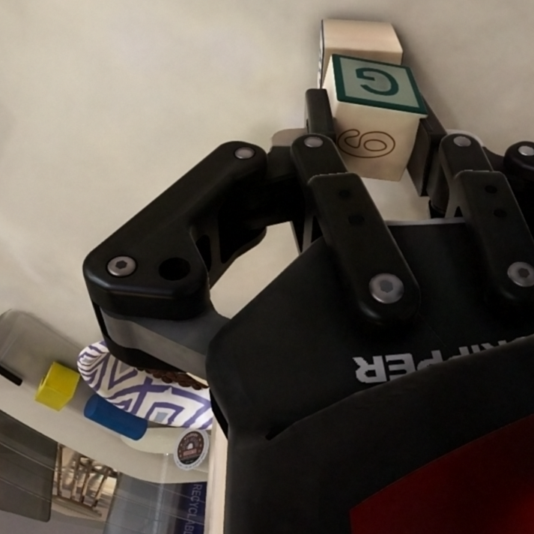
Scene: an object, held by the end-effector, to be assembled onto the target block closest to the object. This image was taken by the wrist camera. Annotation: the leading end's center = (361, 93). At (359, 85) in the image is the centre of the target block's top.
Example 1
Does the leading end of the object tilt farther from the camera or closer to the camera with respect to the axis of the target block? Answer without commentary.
closer

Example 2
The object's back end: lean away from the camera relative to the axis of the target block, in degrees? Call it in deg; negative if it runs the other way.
+4

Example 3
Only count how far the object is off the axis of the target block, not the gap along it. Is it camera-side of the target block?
No.

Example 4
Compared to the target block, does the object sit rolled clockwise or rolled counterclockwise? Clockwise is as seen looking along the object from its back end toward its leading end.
clockwise

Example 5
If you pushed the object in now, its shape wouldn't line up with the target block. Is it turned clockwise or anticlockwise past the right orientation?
It's turned clockwise past it.

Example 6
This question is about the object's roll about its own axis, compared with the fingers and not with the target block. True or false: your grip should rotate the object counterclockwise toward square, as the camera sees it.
True

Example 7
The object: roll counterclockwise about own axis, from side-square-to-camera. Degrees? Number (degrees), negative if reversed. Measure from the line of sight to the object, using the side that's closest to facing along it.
-24

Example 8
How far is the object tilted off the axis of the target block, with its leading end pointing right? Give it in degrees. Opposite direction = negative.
-1
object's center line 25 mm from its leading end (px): (369, 135)
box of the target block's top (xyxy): [317, 46, 404, 121]
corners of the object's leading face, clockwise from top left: (331, 52), (410, 66), (387, 130), (313, 119)
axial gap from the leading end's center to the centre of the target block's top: 3 mm
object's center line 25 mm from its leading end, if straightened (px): (367, 130)
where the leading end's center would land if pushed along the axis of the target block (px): (360, 89)
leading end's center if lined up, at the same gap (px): (360, 89)
